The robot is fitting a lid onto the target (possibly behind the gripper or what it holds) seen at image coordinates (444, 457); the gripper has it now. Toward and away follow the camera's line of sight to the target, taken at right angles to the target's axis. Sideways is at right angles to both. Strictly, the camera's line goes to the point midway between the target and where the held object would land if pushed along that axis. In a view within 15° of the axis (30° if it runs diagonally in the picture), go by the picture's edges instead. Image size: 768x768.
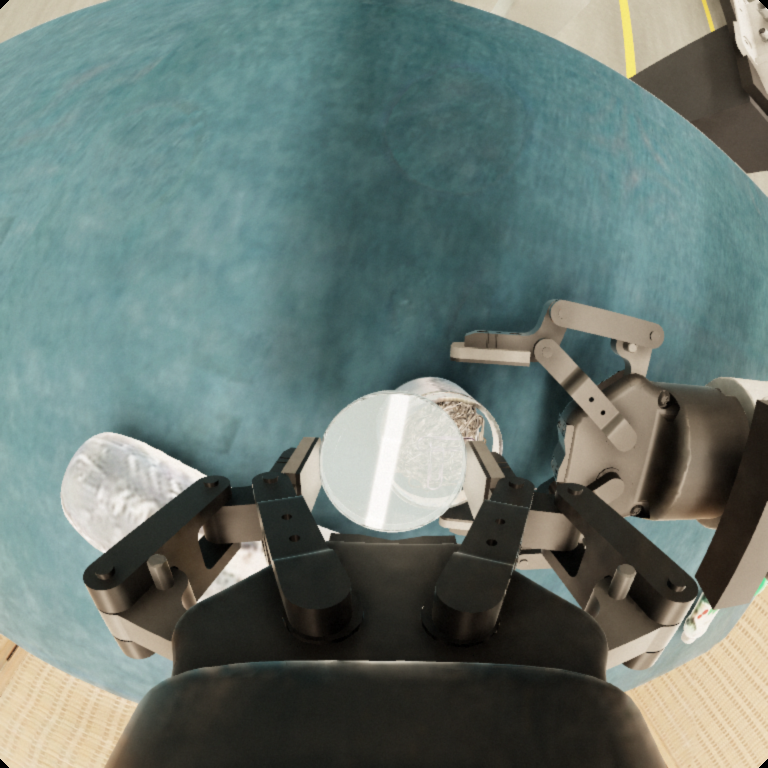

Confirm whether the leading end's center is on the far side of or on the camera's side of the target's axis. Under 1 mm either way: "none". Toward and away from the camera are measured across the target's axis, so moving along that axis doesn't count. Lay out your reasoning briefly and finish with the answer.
Leading end at (392, 461), target at (444, 457)
Gap along the axis ≈ 6.6 mm
Pushed straight on, it lands at (390, 454)
Its miss has a component of 24.1 px towards the camera
Scale that way ≈ 1.96 px/mm
Offset = 24.1 / 1.96 = 12.3 mm
Final answer: camera's side
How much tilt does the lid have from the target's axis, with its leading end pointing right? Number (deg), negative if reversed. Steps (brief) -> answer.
Leading end at (392, 461)
10 mm back along its center line: (392, 469)
If it were straight, that would be at (395, 472)
The difference has a component of 1.5 px left
At about 2.49 px/mm, that's 1.5 / 2.49 = 0.6 mm
Its tail end leans asin(0.6 / 10) = 3° that way, so its leading end points right
Final answer: +3
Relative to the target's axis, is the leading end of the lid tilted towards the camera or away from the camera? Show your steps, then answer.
Leading end at (392, 461)
10 mm back along its center line: (392, 469)
If it were straight, that would be at (395, 472)
The difference has a component of 3.7 px towards the camera
At about 2.18 px/mm, that's 3.7 / 2.18 = 1.7 mm
Its tail end leans asin(1.7 / 10) = 10° that way, so its leading end points away from the camera
Final answer: away
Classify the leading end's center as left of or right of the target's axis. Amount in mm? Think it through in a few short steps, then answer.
Leading end at (392, 461), target at (444, 457)
Gap along the axis ≈ 6.6 mm
Pushed straight on, it lands at (390, 454)
Its miss has a component of 48.5 px left
Scale that way ≈ 2.23 px/mm
Offset = 48.5 / 2.23 = 21.7 mm
Final answer: 21.7 mm left
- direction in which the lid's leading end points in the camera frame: [0.02, -0.12, 0.99]
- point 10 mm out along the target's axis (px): (450, 467)
